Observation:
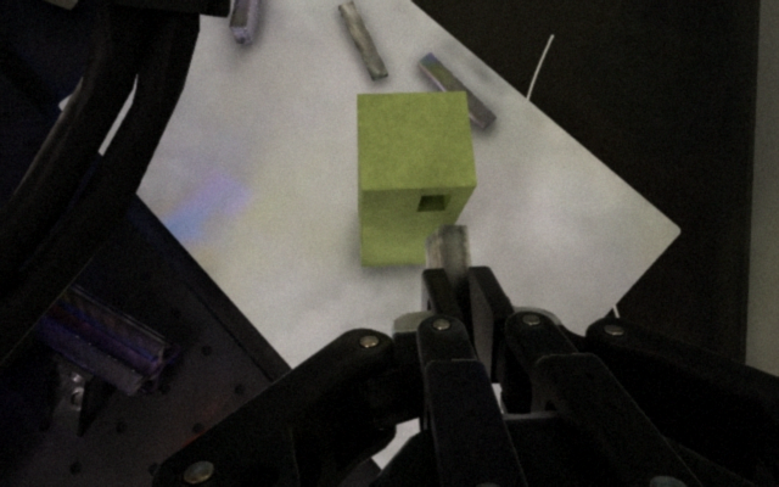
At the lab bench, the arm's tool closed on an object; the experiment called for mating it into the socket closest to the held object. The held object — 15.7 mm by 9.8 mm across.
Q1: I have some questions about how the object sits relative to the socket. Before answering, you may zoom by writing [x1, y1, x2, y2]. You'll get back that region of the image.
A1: [360, 160, 510, 310]
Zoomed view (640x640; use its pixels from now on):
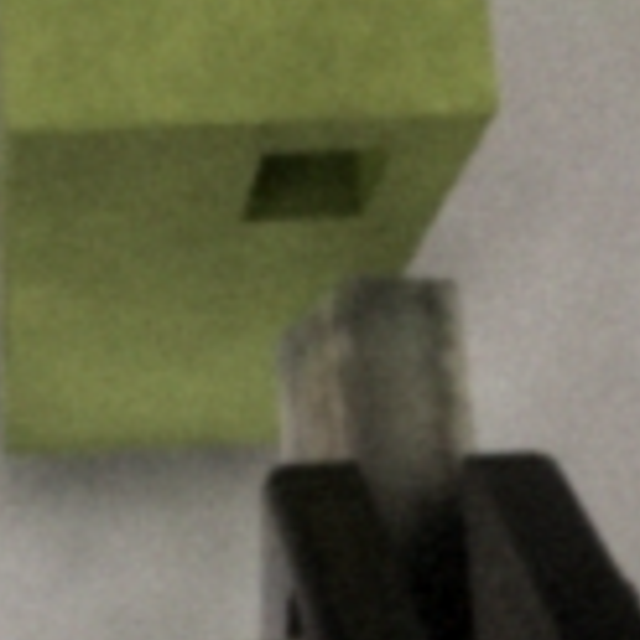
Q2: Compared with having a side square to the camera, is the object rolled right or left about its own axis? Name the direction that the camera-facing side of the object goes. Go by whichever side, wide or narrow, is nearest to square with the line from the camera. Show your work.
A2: Across its leading end, its midline runs from [308, 303] to [415, 311]
Square to the camera, that would run from [304, 313] to [421, 301]
So it's rolled about 26° right
Answer: right
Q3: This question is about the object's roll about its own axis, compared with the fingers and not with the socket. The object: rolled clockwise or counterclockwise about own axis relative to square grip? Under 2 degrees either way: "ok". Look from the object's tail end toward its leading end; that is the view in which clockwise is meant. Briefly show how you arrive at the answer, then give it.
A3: Across its leading end, its midline runs from [308, 303] to [415, 311]
Square in the fingers, that would run from [304, 309] to [421, 305]
So it's rolled about 17° clockwise
Answer: clockwise
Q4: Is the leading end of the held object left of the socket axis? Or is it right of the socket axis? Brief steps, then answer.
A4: Leading end at [362, 307], socket at [314, 186]
Gap along the axis ≈ 10.0 mm
Pushed straight in, it lands at [351, 195]
Its miss has a component of 36.1 px right
Scale that way ≈ 11.94 px/mm
Offset = 36.1 / 11.94 = 3.0 mm
Answer: right
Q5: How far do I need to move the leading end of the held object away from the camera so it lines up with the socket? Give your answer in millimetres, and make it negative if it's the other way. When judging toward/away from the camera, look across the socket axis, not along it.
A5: -3.2
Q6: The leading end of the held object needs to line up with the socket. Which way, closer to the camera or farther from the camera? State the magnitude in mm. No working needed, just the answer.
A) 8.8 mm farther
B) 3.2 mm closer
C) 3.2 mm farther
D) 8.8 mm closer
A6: B
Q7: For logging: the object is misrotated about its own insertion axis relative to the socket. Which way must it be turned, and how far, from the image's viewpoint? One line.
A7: counterclockwise 15 degrees
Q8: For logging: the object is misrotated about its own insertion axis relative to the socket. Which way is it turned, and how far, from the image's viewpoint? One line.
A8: clockwise 15 degrees
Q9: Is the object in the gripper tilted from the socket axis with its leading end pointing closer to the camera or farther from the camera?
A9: farther
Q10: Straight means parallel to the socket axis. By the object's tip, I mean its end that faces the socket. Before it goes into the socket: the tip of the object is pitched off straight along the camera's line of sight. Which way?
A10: Away from the lens
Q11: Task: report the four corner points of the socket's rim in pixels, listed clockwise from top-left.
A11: [262, 153], [395, 147], [361, 217], [240, 222]
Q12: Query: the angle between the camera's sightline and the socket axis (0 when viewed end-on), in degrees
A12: 70 degrees
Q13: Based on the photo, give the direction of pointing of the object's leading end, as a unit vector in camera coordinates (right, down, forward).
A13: [-0.05, -0.93, 0.35]
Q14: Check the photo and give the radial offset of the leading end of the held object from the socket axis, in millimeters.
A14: 4.4 mm
